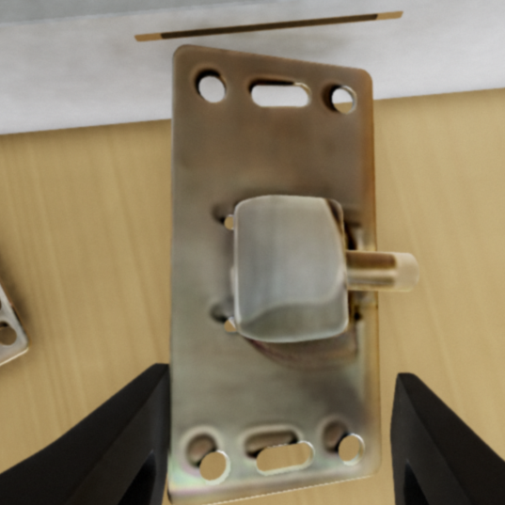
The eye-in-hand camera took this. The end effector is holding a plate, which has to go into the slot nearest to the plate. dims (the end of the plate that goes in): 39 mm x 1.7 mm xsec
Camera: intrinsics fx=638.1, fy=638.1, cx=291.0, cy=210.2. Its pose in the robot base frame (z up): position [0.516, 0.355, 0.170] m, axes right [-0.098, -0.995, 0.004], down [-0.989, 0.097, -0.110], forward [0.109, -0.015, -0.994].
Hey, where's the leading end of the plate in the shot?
(276, 55)

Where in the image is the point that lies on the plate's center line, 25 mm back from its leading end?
(278, 191)

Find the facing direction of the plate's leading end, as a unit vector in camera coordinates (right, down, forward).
[-0.01, -1.00, 0.09]

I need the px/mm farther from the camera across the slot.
2.2

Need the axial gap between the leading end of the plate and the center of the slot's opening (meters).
0.006

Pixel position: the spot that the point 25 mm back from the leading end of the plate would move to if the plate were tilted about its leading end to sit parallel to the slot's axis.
(290, 190)

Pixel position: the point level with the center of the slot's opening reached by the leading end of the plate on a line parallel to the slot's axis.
(274, 26)

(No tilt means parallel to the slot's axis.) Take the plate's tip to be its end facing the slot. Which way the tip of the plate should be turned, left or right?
It should be turned to the left.

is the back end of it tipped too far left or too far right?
left

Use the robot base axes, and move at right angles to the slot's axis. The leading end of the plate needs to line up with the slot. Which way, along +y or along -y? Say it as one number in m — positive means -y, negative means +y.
-0.001

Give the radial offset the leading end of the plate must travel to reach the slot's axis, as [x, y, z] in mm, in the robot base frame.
[0.0, 0.8, 0.0]

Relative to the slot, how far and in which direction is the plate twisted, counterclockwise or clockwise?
It's twisted 22° clockwise.

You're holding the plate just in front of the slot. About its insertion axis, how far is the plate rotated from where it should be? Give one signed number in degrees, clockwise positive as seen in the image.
+22°

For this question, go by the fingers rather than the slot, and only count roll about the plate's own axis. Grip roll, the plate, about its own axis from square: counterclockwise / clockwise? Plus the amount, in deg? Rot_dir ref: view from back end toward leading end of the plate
23° clockwise

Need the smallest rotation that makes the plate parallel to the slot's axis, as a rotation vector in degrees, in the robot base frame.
[0, 1, 5]

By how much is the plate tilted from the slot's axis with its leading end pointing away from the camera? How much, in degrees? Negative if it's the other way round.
-1

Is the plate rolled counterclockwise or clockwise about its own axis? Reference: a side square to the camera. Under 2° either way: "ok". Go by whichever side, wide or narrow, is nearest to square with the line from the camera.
Clockwise
